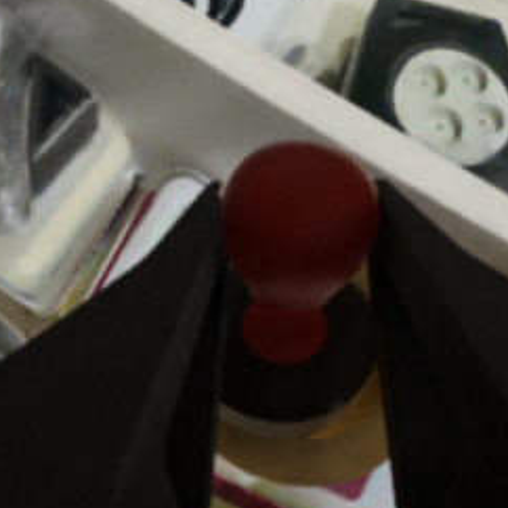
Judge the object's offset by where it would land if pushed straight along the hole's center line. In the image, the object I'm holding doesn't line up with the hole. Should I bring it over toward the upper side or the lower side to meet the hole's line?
upper
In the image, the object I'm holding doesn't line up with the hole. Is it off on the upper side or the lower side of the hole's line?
lower
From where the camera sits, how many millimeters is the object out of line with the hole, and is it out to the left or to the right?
10.2 mm, to the left
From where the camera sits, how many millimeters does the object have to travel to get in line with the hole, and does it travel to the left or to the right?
10.2 mm, to the right
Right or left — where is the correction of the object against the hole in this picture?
Right
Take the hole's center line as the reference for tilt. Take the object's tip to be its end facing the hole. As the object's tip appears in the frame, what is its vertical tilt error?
Tip tilted down
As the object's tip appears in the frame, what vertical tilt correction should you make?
Tip tilted up
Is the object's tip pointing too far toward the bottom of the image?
Yes
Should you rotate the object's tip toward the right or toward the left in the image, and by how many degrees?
Toward the left, 9°
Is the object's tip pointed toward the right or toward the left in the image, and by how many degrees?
Toward the right, 9°
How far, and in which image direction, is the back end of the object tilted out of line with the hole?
9° to the left
